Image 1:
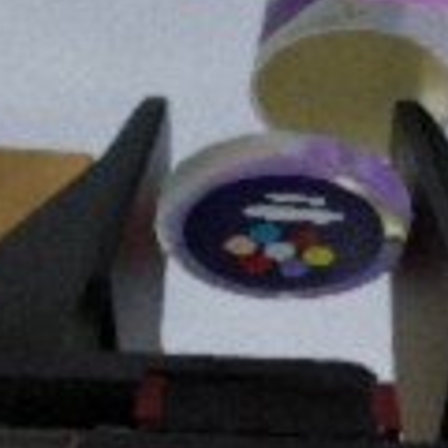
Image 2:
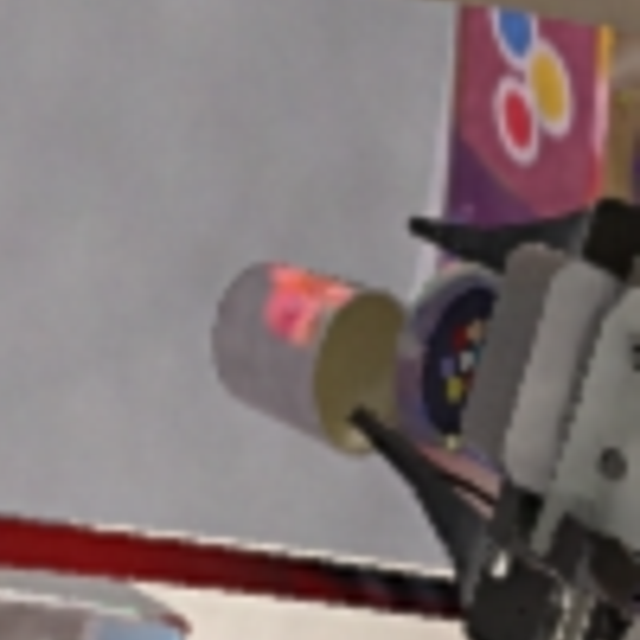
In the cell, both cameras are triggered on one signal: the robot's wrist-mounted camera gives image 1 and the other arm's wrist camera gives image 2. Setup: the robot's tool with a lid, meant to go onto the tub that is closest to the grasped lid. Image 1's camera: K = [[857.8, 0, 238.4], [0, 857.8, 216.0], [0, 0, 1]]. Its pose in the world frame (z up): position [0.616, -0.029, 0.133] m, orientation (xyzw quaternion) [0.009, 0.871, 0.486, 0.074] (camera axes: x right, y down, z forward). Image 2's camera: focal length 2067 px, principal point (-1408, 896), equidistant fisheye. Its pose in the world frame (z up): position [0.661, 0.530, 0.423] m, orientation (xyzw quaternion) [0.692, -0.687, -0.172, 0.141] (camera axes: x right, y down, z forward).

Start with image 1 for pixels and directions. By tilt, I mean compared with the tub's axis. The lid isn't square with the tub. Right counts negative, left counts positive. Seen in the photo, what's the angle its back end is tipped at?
-4°

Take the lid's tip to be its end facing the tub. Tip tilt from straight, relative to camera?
4° away from the camera.

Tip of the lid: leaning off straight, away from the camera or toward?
Away

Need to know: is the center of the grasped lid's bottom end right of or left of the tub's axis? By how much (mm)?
11.9 mm left
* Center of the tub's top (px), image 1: (354, 101)
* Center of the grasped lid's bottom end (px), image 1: (283, 214)
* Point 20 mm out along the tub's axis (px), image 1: (349, 181)
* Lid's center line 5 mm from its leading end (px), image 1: (283, 236)
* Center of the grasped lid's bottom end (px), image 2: (453, 356)
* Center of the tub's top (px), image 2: (368, 374)
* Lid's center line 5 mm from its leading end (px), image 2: (467, 362)
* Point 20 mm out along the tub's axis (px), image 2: (419, 394)
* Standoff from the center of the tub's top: 28.8 mm
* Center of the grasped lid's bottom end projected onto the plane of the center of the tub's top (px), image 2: (378, 328)
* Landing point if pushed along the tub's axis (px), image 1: (296, 96)

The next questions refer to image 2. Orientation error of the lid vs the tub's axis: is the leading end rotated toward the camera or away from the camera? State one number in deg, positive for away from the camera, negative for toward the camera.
-4

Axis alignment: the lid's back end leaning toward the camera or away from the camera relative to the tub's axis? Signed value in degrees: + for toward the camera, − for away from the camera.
-4

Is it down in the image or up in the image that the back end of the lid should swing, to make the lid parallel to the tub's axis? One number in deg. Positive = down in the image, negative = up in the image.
-4

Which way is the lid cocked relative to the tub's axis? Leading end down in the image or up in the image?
Up
